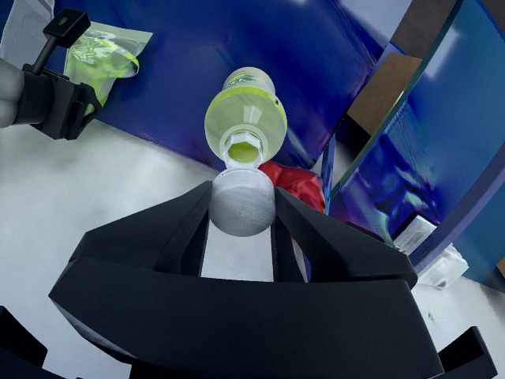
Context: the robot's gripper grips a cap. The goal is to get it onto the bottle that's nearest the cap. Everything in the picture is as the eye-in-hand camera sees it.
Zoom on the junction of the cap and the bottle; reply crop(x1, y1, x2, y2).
crop(190, 100, 320, 230)
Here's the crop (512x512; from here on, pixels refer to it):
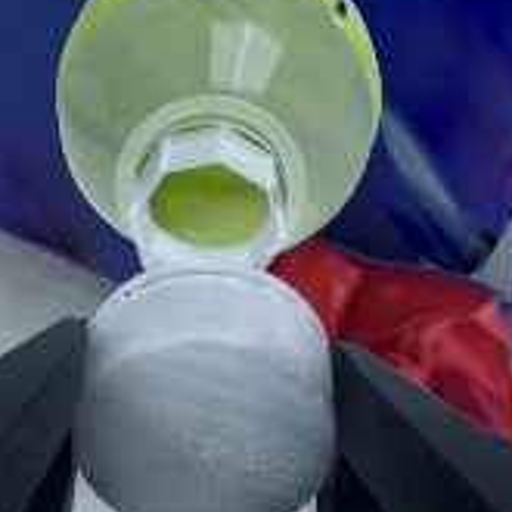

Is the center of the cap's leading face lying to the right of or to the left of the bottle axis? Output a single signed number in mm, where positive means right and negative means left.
1

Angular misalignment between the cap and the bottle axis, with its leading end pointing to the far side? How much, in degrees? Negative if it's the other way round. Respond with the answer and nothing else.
-1

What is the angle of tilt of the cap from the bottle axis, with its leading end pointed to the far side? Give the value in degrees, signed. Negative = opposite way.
-1

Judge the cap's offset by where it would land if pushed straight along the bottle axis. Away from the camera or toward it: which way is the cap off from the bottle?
away

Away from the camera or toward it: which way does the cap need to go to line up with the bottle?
toward
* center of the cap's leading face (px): (206, 367)
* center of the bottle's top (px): (208, 227)
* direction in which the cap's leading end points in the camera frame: [0.00, -0.56, 0.83]
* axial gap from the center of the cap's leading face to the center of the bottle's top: 34 mm
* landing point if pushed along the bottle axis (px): (211, 240)
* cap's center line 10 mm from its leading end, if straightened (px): (204, 415)
